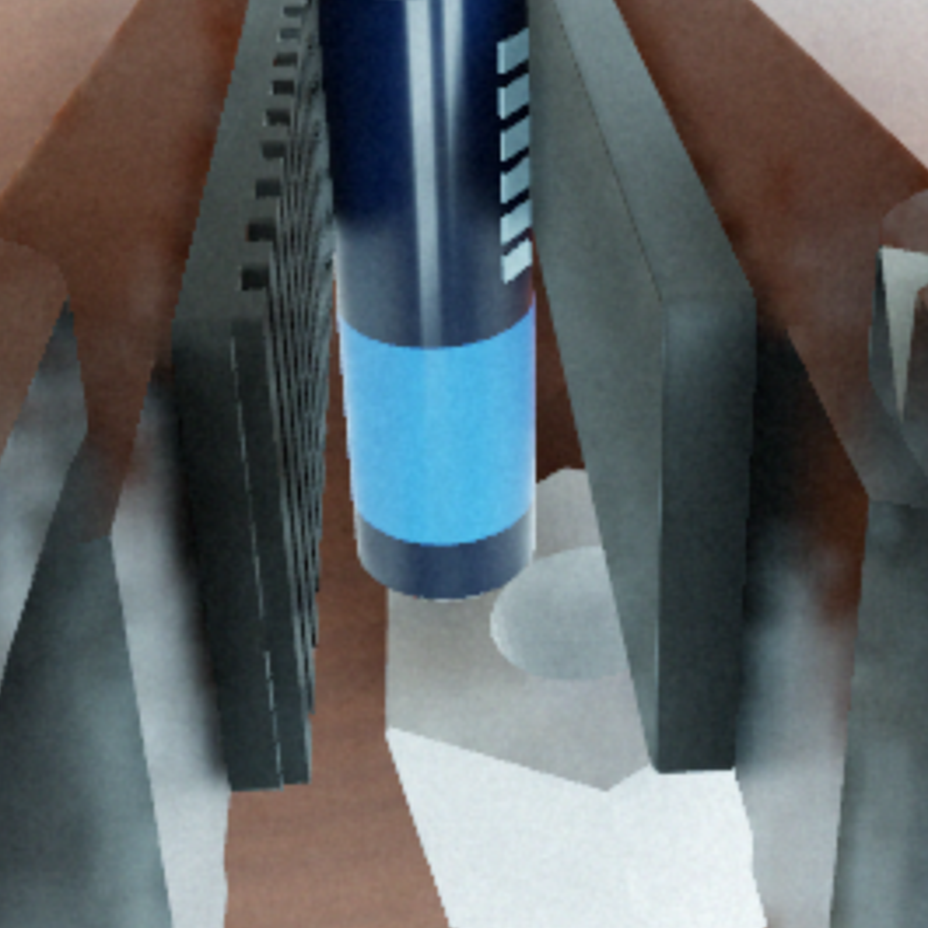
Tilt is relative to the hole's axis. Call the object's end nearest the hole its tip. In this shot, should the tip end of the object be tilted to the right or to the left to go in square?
It should be tilted to the right.

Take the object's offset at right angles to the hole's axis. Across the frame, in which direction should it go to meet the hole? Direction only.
right
